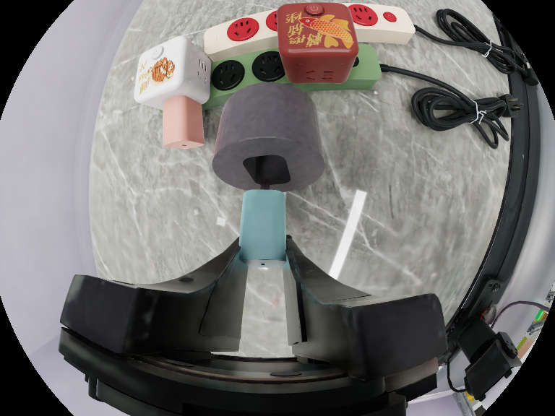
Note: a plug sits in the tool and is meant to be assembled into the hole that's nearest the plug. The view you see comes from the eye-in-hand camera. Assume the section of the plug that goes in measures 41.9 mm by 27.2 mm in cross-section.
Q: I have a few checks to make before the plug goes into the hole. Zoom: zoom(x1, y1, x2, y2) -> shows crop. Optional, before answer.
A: zoom(140, 100, 340, 300)
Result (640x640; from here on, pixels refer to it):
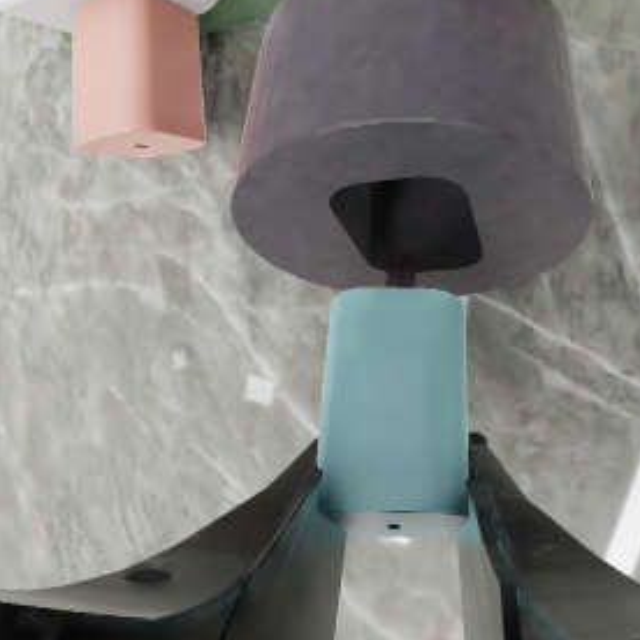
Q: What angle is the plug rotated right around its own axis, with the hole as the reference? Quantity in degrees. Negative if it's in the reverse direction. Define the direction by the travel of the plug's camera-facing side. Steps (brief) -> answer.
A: Across its leading end, its midline runs from (388, 267) to (415, 268)
Matched to the hole, that would run from (388, 269) to (415, 266)
So it's rolled about 13° right
Answer: 13
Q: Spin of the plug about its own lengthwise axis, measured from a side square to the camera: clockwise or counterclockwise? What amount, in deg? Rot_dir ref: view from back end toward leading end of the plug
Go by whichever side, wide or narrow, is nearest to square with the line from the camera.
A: 2° counterclockwise
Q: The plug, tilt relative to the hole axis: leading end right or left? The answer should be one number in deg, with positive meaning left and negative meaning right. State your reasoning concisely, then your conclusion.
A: Leading end at (402, 267)
50 mm back along its center line: (394, 485)
If it were straight, that would be at (398, 488)
The difference has a component of 3.6 px left
At about 4.91 px/mm, that's 3.6 / 4.91 = 0.7 mm
Its back end leans asin(0.7 / 50) = 1° that way, so its leading end points right
Answer: -1
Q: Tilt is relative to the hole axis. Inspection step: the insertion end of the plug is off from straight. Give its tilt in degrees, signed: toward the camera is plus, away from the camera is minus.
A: -5°
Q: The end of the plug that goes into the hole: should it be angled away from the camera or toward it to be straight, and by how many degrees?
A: Toward the camera, 5°
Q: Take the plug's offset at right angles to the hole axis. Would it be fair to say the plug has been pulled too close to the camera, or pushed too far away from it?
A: pushed
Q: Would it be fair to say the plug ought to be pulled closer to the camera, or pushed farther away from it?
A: pulled
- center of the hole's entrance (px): (411, 231)
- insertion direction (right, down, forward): [0.00, -0.95, 0.31]
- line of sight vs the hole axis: 62°
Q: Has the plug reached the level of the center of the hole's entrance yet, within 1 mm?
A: no
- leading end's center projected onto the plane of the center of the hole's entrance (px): (402, 242)
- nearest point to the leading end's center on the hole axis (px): (411, 257)
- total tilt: 5°
